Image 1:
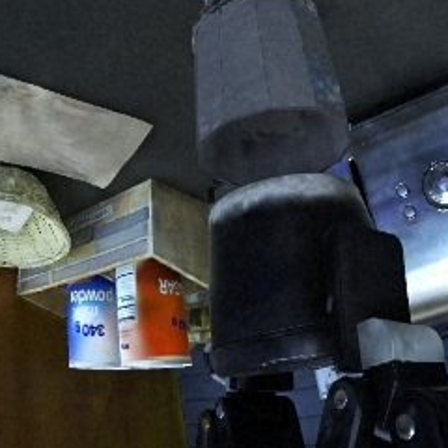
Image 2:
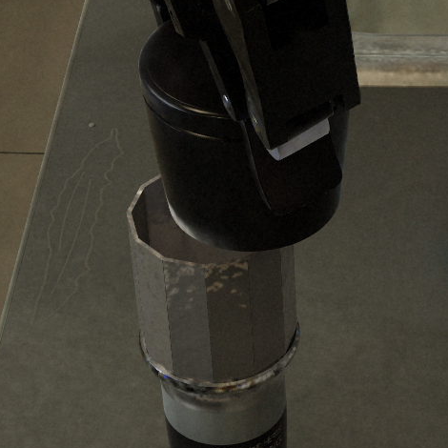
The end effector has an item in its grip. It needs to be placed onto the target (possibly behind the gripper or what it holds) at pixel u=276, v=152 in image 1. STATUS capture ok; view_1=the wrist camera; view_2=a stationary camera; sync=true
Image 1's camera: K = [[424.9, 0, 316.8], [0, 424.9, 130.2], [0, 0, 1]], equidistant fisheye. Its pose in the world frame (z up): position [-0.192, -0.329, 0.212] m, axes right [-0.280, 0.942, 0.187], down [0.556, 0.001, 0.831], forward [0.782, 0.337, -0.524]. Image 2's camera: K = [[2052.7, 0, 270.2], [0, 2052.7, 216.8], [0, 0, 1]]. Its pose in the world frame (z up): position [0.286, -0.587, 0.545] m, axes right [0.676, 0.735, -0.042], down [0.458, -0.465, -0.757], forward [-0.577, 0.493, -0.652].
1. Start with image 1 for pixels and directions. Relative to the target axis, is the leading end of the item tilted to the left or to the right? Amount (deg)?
left, 0.5 degrees
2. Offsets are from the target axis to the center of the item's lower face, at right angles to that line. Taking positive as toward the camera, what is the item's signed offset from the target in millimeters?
-17 mm
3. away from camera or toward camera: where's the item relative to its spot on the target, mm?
away from camera, 17 mm
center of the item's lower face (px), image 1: (285, 208)
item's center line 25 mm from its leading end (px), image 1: (298, 280)
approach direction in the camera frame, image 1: [-0.19, -0.83, 0.52]
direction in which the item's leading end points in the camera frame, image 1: [-0.20, -0.83, 0.53]
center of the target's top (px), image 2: (208, 211)
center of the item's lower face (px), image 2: (254, 198)
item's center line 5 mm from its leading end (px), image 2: (253, 184)
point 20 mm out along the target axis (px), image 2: (204, 159)
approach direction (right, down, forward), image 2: [0.04, 0.76, 0.65]
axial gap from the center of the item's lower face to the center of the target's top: 12 mm
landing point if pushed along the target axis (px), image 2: (256, 228)
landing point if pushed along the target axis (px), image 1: (279, 176)
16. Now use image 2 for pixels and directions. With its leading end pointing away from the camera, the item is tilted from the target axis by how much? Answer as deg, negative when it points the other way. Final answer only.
-0.5
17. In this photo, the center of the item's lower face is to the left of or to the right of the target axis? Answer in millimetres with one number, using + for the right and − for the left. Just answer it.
14
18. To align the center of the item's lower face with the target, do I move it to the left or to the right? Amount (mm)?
left, 14 mm
